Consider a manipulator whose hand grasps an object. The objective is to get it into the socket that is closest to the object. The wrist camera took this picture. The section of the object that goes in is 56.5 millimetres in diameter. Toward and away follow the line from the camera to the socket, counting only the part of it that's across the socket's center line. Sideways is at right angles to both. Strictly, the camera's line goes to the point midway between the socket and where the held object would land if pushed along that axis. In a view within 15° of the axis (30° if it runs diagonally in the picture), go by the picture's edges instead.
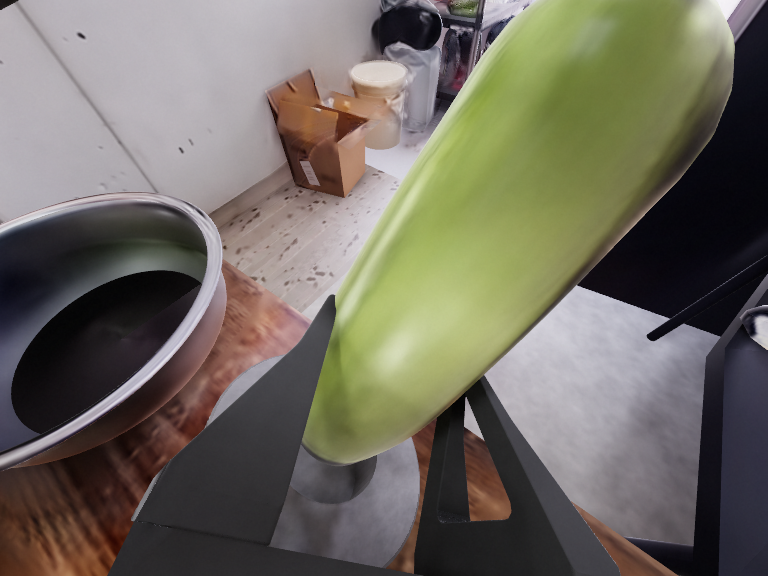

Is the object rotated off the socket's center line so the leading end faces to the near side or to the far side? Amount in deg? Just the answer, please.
far side, 2°
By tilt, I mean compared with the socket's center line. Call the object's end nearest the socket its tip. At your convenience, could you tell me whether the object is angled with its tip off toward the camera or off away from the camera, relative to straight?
Away
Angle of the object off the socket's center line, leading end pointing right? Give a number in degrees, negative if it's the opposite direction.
0
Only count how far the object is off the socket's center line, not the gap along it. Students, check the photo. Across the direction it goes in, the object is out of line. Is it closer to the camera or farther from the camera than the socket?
Farther
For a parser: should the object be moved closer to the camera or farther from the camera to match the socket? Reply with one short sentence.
It should be moved closer to the camera.
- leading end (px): [333, 421]
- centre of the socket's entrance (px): [328, 439]
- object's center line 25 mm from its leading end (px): [356, 393]
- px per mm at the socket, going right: 2.0
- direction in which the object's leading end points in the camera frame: [-0.50, 0.74, 0.45]
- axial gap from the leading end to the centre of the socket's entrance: 9.5 mm
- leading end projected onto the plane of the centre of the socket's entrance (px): [326, 431]
